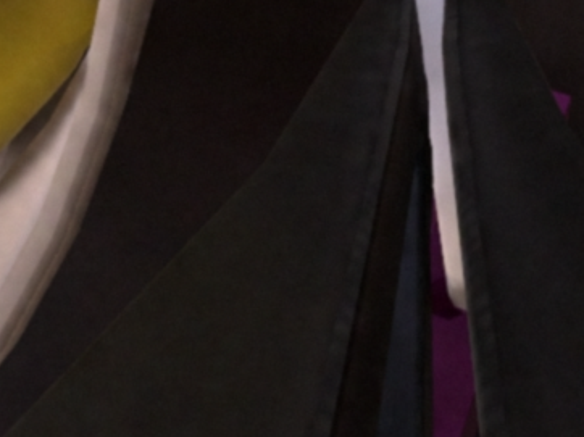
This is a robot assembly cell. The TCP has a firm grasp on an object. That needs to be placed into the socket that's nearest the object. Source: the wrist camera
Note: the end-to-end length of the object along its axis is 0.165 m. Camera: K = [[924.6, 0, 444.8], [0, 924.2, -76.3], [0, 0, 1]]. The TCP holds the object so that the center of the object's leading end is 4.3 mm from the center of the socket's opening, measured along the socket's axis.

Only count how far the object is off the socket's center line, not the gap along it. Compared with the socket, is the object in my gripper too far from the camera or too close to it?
It's too close to the camera.
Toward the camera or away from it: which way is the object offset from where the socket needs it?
Toward
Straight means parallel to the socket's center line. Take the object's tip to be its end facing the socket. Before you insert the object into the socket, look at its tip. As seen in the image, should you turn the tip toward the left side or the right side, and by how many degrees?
The left side, 3 degrees
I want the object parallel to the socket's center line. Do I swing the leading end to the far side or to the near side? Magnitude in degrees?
1° to the far side
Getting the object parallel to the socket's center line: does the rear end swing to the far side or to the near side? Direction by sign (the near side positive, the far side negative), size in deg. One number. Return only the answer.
+1
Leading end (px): [466, 294]
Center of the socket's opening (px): [447, 297]
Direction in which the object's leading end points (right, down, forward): [0.06, 0.69, 0.72]
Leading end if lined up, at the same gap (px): [447, 287]
